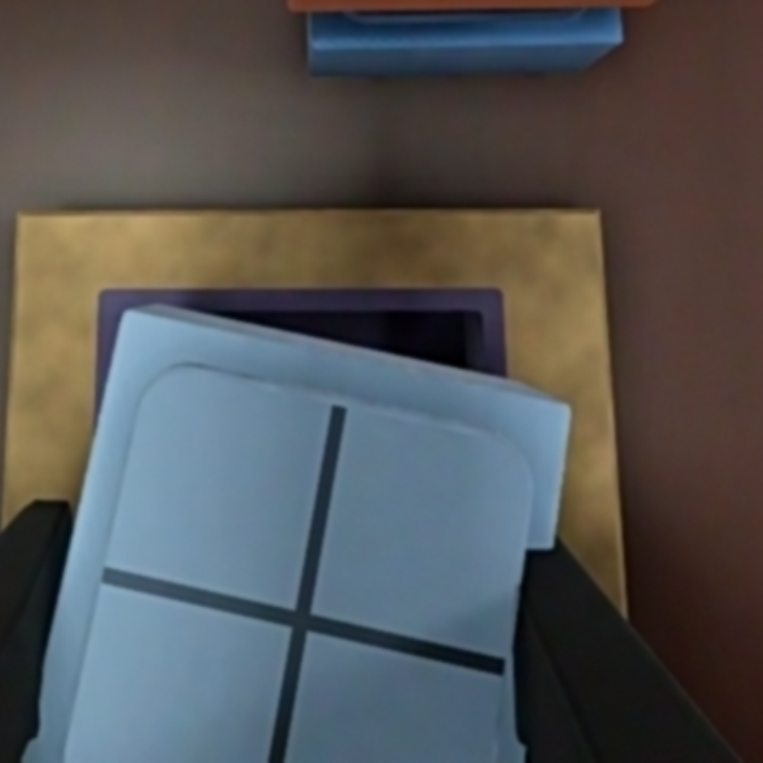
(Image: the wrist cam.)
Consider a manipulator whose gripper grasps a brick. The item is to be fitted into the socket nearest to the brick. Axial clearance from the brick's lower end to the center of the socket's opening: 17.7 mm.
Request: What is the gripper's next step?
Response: Twist the brick 12° counterclockwise, as seen from its tail end. Then guide it straight in.
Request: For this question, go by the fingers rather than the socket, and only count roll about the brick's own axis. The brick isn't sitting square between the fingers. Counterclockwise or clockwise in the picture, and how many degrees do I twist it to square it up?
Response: Counterclockwise, 11°
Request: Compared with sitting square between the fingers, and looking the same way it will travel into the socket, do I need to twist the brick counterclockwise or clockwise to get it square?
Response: counterclockwise
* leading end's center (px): [300, 545]
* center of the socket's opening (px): [301, 507]
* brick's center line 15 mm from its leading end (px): [300, 588]
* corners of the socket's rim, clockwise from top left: [118, 311], [482, 310], [500, 720], [107, 720]
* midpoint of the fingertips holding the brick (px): [280, 567]
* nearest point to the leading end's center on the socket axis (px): [303, 544]
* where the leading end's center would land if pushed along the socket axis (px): [299, 508]
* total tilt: 0°
